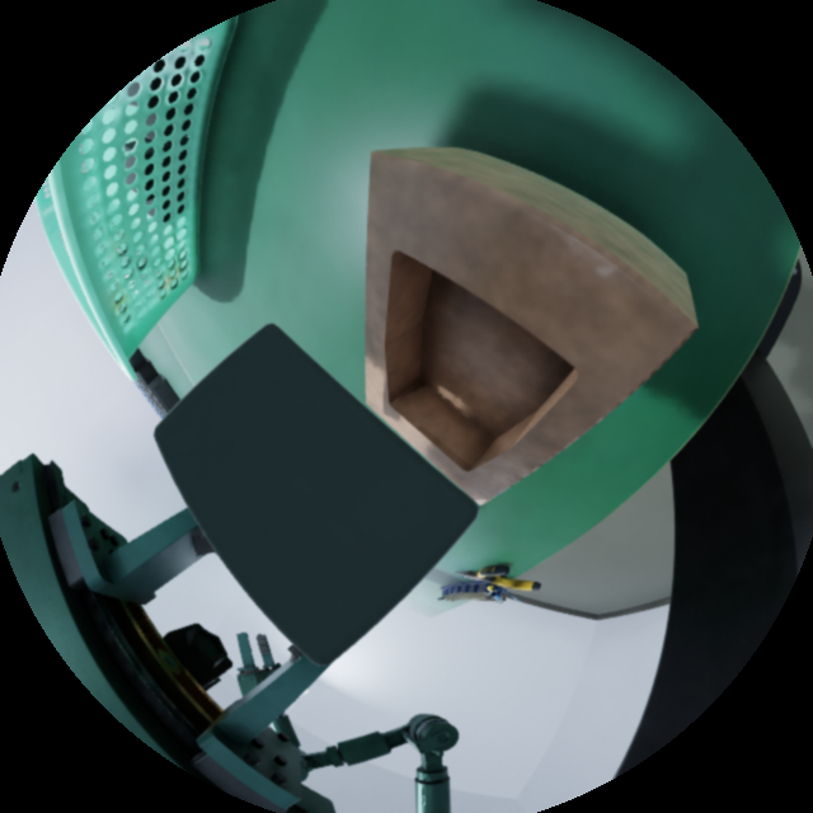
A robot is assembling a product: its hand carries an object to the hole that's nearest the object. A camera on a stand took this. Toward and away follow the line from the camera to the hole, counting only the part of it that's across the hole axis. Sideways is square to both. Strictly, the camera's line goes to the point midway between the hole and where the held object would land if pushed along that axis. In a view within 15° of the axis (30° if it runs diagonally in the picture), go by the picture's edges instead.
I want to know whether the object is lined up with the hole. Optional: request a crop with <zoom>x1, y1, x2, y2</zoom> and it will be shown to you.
<zoom>130, 100, 580, 550</zoom>
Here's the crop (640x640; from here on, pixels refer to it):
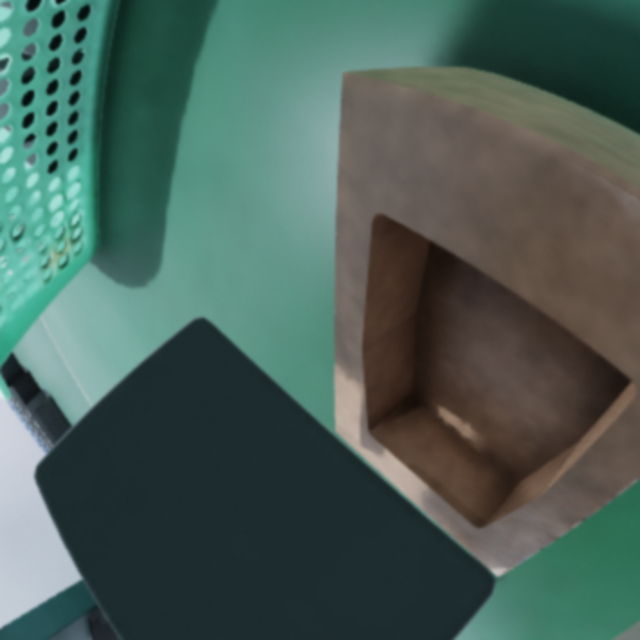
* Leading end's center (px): (346, 505)
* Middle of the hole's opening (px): (449, 411)
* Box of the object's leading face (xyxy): [207, 313, 496, 600]
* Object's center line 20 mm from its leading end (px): (260, 590)
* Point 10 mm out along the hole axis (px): (415, 442)
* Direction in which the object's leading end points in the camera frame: [0.68, -0.66, 0.33]
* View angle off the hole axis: 56°
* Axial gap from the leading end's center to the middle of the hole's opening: 27.7 mm
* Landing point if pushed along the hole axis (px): (450, 410)
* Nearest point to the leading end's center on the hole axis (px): (345, 505)
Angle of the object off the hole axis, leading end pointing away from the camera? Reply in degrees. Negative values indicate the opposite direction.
-7
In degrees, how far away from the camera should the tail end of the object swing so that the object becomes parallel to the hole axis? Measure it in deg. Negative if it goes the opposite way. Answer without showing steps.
-7
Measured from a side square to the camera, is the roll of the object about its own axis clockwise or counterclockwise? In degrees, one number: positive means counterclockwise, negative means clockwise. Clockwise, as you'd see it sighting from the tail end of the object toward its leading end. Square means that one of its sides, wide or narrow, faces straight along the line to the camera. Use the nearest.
14
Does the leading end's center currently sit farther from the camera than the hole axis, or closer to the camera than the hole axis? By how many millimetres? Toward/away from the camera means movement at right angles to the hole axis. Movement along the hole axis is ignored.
0.7 mm closer
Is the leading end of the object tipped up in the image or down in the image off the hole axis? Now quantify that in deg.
3° up
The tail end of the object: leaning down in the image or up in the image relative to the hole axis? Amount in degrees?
3° down
